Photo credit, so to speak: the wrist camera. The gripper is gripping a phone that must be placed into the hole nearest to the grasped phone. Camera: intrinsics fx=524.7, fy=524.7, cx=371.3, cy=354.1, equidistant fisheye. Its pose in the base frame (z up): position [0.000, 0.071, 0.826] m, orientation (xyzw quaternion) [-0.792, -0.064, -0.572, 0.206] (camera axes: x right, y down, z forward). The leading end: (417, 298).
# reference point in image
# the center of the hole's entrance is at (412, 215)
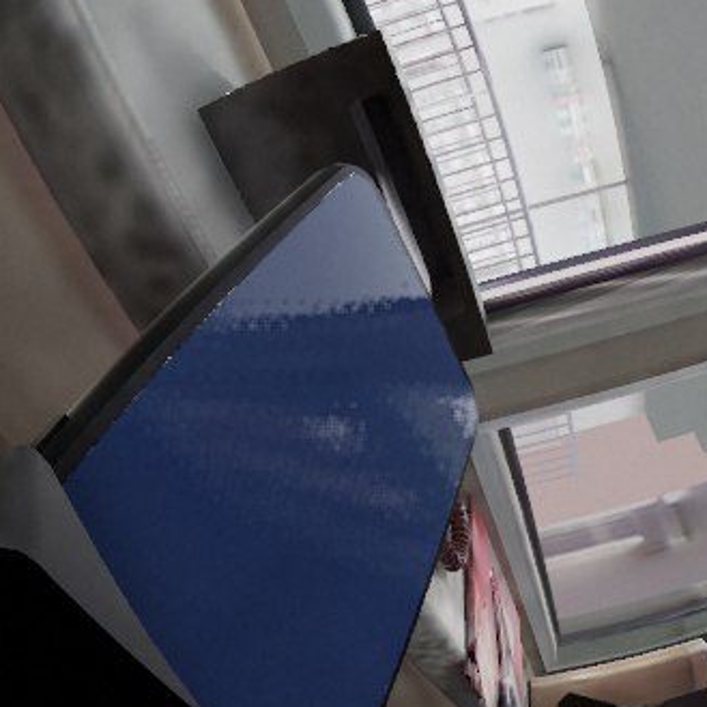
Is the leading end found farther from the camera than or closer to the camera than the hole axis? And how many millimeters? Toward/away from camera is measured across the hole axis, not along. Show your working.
Leading end at (417, 298), hole at (412, 215)
Gap along the axis ≈ 42.5 mm
Pushed straight in, it lands at (415, 226)
Its miss has a component of 11.1 px farther from the camera
Scale that way ≈ 3.03 px/mm
Offset = 11.1 / 3.03 = 3.7 mm
Answer: Farther, 3.7 mm
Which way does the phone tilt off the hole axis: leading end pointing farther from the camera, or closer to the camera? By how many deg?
Closer, 3 deg
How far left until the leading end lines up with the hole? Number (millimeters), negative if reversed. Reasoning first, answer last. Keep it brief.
Leading end at (417, 298), hole at (412, 215)
Gap along the axis ≈ 42.5 mm
Pushed straight in, it lands at (415, 226)
Its miss has a component of 1.9 px right
Scale that way ≈ 3.31 px/mm
Offset = 1.9 / 3.31 = 0.6 mm
Answer: +0.6
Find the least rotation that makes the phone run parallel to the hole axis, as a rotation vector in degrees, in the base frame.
[-15, 9, 2]
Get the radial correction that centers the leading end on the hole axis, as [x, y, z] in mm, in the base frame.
[-3.1, 1.9, 0.5]
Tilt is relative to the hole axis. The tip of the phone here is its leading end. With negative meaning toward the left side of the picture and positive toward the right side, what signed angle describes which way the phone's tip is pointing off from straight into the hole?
+17°
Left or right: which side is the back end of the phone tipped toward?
Left
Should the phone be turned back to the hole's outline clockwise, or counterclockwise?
clockwise
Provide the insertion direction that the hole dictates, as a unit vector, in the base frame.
[0.52, 0.86, 0.00]
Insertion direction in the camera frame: [0.06, -0.60, 0.79]
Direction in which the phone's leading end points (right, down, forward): [0.34, -0.62, 0.70]
